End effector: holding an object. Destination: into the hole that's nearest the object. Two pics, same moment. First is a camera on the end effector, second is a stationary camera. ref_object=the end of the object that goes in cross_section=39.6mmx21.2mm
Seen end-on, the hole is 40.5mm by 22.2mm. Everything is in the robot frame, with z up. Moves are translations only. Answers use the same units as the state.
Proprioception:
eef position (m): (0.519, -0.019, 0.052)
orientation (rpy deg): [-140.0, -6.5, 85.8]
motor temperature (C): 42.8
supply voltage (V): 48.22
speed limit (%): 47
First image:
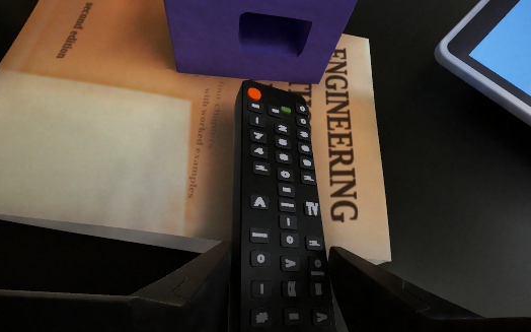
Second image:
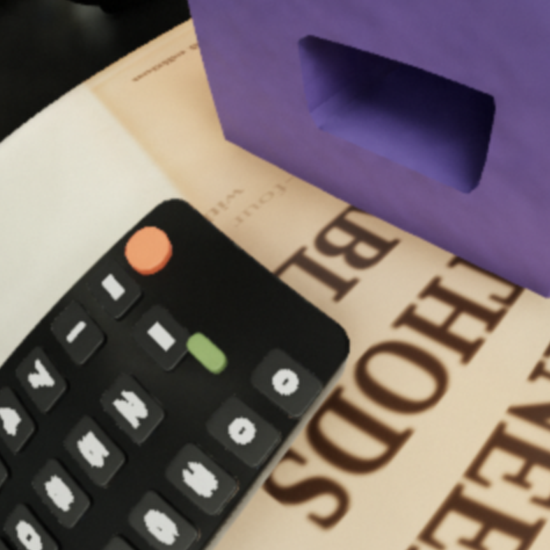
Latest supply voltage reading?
48.22 V
